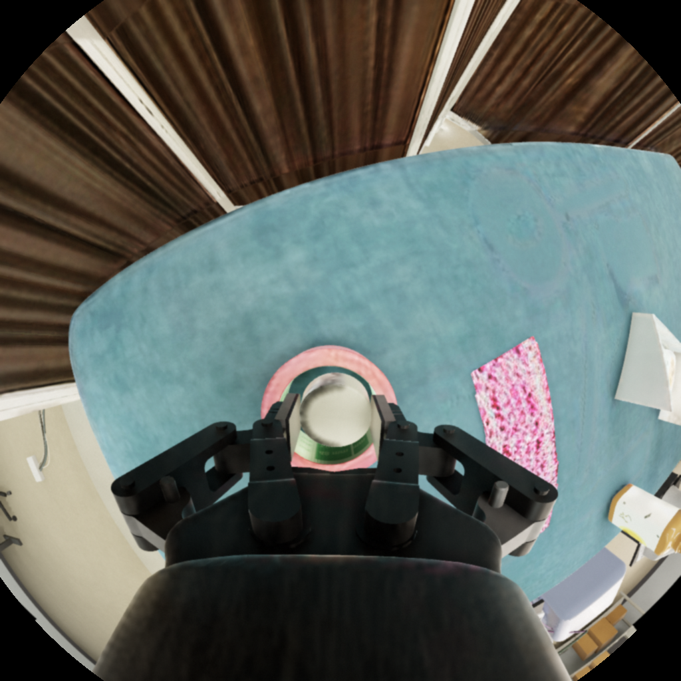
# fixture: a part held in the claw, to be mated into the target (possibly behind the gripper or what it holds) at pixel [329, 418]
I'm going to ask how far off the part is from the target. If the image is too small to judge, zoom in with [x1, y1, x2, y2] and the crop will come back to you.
[190, 300, 470, 580]
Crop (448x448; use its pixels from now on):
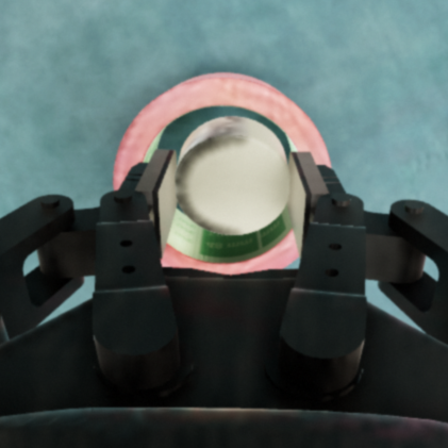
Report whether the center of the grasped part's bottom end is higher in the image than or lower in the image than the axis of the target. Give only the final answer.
higher
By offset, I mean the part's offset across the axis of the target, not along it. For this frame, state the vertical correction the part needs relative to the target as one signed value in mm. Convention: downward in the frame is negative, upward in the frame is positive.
-18.0 mm
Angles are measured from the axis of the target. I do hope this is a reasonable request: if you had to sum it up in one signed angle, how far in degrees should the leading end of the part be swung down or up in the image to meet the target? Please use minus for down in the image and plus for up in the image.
-13°
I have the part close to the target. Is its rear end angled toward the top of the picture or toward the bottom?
Bottom
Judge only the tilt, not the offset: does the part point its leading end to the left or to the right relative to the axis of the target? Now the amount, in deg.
right, 1°
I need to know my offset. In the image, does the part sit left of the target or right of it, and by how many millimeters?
Right of it, 4.5 mm
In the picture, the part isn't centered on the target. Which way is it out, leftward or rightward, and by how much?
Rightward, 4.5 mm
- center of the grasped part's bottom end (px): (232, 165)
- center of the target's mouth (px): (222, 188)
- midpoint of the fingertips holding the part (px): (232, 183)
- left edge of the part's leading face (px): (179, 164)
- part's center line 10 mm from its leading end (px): (232, 177)
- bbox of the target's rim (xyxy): [138, 105, 306, 263]
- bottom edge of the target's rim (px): (223, 264)
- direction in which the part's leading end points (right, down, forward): [-0.01, -0.25, 0.97]
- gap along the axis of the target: 27.9 mm
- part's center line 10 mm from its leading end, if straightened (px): (232, 171)
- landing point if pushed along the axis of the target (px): (232, 149)
